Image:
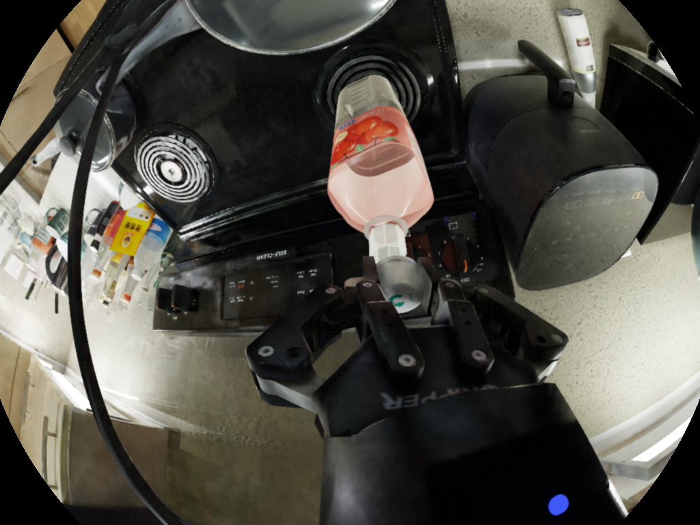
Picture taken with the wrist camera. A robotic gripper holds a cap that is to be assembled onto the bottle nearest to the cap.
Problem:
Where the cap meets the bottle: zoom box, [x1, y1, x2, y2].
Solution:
[360, 230, 460, 330]
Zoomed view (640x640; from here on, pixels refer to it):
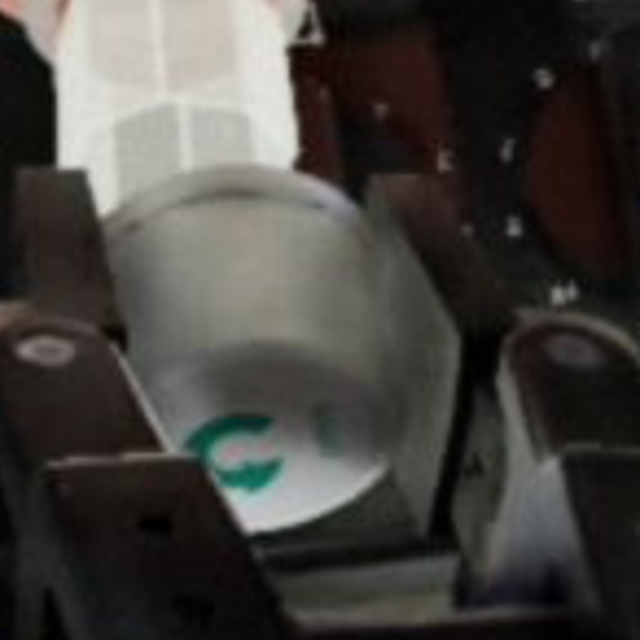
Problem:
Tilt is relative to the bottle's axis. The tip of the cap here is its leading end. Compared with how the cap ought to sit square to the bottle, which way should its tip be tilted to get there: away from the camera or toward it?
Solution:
Toward it
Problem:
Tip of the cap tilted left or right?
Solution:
Left
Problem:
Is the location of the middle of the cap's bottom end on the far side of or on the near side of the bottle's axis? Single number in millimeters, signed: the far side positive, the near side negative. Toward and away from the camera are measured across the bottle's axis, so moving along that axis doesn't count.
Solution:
-0.4
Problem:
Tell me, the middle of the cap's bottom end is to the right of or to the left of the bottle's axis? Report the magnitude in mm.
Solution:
4.3 mm right
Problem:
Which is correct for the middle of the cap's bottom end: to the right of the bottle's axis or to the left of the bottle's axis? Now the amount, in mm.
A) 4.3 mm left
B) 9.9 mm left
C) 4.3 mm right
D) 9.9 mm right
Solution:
C
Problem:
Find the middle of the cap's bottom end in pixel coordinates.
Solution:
(226, 271)
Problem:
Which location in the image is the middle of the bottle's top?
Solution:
(177, 168)
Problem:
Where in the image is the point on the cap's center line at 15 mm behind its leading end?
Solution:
(244, 382)
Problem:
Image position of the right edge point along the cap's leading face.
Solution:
(376, 252)
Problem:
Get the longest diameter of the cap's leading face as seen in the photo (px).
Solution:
301
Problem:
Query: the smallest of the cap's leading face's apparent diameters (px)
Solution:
205
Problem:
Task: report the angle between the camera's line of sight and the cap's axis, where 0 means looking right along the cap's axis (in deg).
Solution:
47.4
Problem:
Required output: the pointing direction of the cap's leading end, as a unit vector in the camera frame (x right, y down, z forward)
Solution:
[0.00, -0.70, 0.71]
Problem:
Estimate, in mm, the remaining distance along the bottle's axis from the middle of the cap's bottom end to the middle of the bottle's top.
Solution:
13.8 mm
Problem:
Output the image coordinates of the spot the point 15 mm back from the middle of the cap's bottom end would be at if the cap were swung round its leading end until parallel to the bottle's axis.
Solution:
(238, 399)
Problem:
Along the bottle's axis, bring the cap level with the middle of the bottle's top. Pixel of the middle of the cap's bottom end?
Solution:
(216, 162)
